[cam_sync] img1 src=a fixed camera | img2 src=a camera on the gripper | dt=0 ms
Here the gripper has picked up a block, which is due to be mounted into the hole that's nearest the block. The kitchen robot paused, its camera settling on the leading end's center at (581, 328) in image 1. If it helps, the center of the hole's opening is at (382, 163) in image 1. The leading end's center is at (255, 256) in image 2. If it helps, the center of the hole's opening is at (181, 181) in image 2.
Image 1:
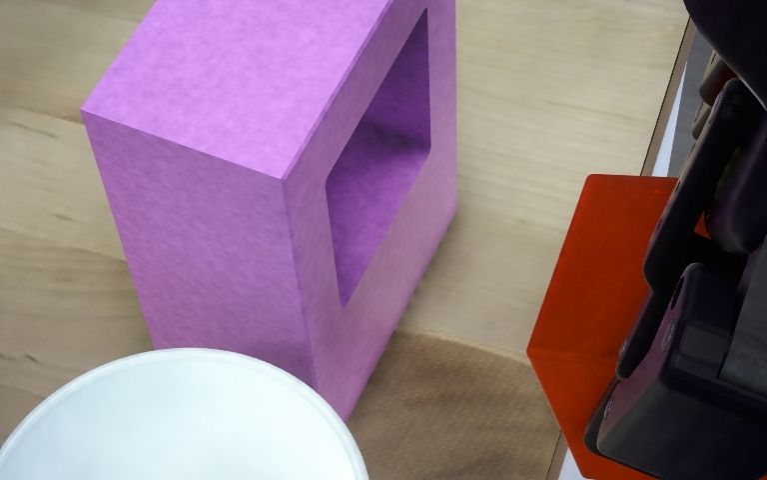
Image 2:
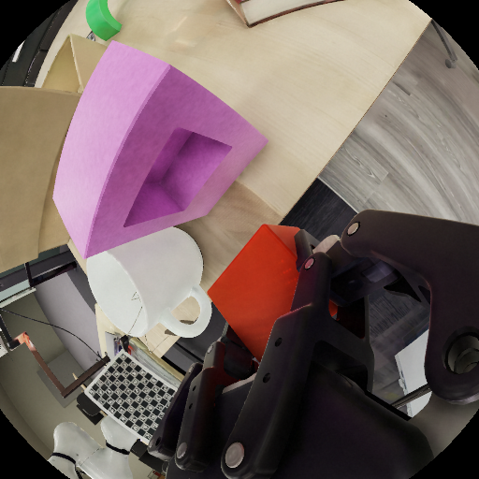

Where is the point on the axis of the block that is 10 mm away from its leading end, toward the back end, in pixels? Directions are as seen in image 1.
(622, 331)

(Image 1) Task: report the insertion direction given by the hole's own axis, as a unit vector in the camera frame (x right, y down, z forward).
[-0.91, -0.32, 0.27]

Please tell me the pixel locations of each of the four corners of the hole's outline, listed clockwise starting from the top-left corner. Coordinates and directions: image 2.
(176, 126), (233, 146), (184, 211), (121, 228)

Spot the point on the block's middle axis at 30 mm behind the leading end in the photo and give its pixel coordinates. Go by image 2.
(288, 294)

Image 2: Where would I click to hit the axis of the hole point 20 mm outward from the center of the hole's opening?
(206, 207)

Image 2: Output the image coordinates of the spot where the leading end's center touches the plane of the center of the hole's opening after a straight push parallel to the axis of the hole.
(193, 193)

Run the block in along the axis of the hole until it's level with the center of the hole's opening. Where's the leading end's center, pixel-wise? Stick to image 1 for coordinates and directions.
(368, 252)

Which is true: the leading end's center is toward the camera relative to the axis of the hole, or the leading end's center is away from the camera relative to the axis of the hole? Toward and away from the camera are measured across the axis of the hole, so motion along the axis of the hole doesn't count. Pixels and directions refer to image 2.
Away

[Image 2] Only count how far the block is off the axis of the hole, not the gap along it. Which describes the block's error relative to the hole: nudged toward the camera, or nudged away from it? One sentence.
It's nudged away from the camera.

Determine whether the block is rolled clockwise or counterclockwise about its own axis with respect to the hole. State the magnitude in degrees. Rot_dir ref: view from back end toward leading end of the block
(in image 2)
Clockwise, 1 degree

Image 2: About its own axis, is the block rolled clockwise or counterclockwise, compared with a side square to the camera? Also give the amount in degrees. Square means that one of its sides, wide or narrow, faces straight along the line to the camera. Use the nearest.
Counterclockwise, 25 degrees

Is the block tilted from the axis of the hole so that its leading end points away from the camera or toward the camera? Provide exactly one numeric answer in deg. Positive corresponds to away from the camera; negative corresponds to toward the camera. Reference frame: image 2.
20

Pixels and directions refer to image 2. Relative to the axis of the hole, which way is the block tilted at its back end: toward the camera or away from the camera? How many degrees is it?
Toward, 20 degrees

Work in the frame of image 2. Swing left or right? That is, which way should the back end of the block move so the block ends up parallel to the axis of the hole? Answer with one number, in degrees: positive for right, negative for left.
3

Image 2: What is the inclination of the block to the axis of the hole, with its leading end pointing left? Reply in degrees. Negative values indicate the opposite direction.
-3

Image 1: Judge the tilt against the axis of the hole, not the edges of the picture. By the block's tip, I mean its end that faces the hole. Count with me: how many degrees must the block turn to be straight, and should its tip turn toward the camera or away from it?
13 degrees, toward the camera.

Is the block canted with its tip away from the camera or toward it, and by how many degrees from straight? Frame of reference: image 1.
Tip away from the camera, 13°
